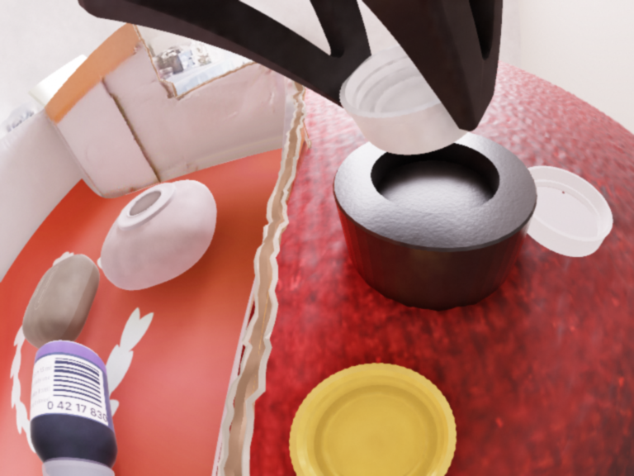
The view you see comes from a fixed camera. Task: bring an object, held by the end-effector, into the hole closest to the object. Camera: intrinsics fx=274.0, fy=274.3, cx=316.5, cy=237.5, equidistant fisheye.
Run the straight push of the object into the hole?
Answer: Not yet. Swing the object's back end 12.3° right and 18.1° to the far side, pivoting on its bottom. Shift the object 3.5 mm right and 2.6 mm to the near side. Then push it straight in.
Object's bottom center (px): [420, 112]
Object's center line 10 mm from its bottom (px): [408, 82]
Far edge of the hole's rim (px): [433, 140]
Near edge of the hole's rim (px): [436, 213]
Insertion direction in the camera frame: [0.25, 0.69, 0.68]
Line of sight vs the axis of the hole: 57.8°
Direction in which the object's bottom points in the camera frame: [0.52, 0.44, 0.73]
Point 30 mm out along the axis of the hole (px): [430, 66]
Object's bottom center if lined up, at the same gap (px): [433, 115]
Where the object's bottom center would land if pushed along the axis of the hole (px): [423, 165]
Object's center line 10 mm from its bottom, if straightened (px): [417, 76]
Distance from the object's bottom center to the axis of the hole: 4.4 mm
